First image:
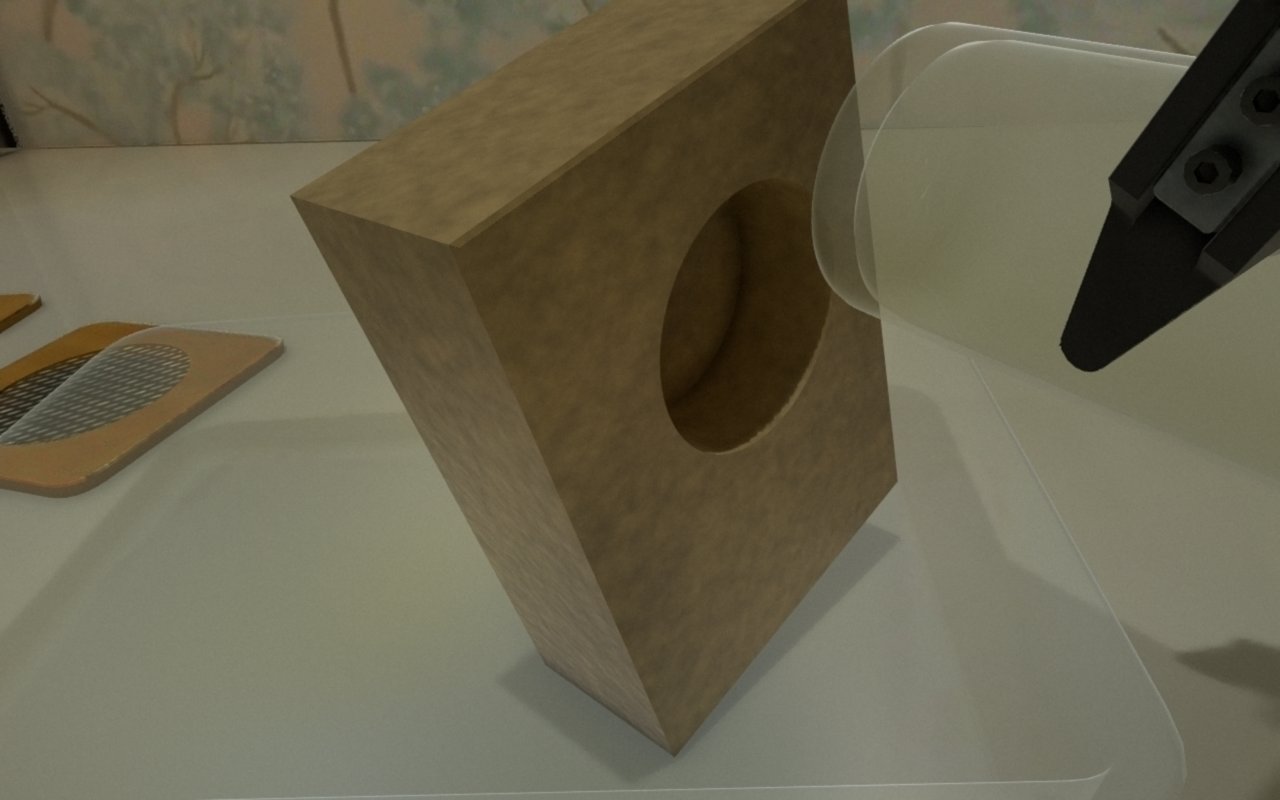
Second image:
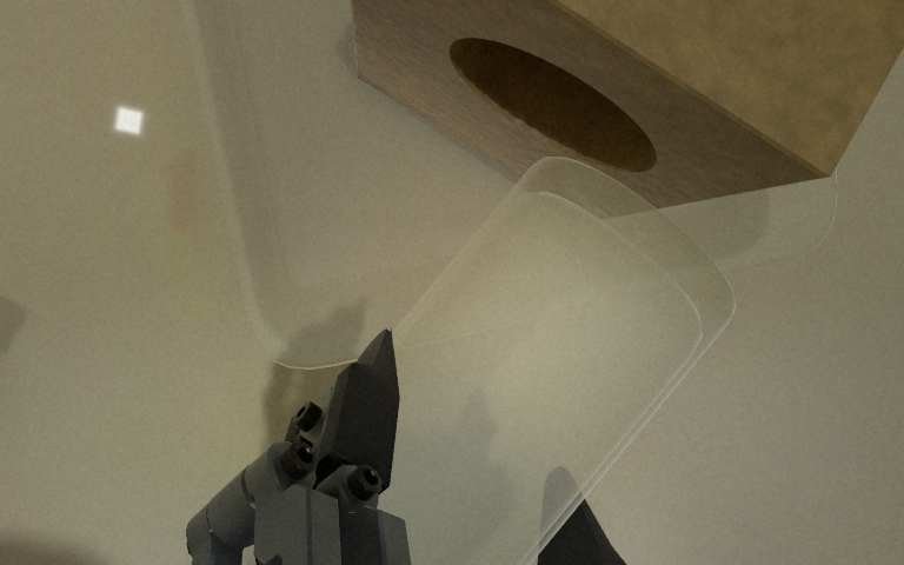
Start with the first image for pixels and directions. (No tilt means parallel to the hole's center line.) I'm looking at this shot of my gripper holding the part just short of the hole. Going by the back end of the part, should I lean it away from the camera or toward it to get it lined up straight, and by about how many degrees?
Away from the camera, 7°

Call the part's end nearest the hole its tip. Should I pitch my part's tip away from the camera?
No.

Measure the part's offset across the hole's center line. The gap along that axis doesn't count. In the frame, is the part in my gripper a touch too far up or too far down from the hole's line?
up

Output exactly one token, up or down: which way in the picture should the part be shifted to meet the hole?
down

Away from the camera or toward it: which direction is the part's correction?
Toward the camera.

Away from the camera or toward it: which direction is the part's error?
Away from the camera.

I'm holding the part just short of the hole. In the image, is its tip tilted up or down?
Up

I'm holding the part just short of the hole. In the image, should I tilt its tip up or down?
Down
